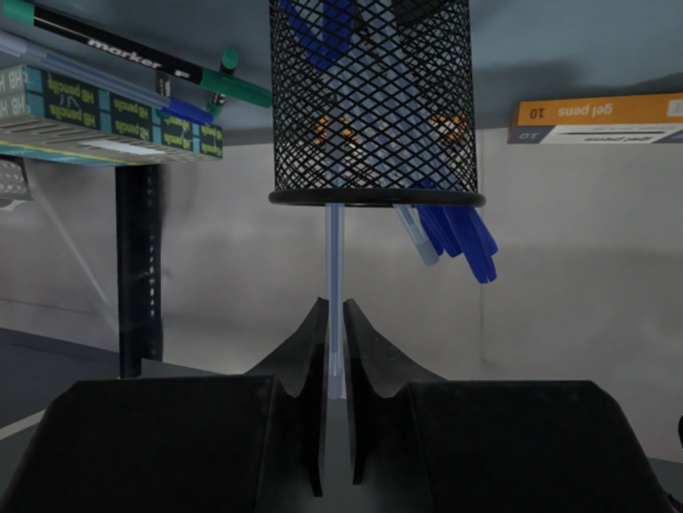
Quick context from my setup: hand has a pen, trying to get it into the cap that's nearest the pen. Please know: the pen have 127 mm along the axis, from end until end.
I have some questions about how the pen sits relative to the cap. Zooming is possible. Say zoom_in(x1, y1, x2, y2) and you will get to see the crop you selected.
zoom_in(220, 20, 400, 200)
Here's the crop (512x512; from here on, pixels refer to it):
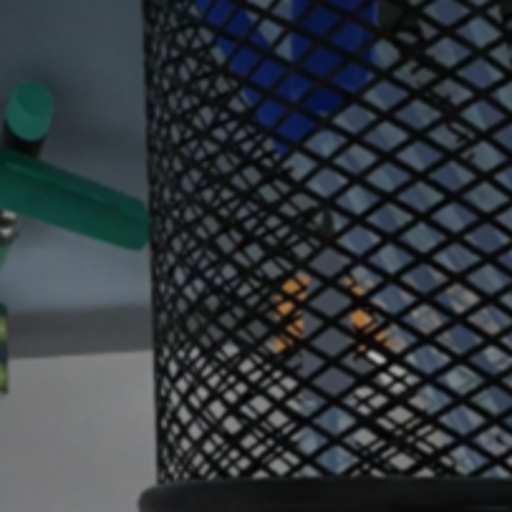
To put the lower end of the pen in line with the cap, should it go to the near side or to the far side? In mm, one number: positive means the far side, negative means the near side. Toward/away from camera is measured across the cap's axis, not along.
4
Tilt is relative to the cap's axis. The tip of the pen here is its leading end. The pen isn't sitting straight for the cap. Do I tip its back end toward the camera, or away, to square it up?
Toward
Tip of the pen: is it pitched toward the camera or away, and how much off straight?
Toward, 7.4°
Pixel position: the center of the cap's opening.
(326, 99)
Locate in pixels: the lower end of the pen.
(327, 199)
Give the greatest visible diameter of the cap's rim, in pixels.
58 px
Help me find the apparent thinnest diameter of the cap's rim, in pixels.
25 px
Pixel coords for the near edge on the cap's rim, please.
(326, 86)
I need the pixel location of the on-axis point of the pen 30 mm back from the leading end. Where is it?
(326, 440)
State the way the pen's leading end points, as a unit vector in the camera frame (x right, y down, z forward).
[0.01, -0.97, -0.25]
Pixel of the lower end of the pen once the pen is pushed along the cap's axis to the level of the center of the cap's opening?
(329, 86)
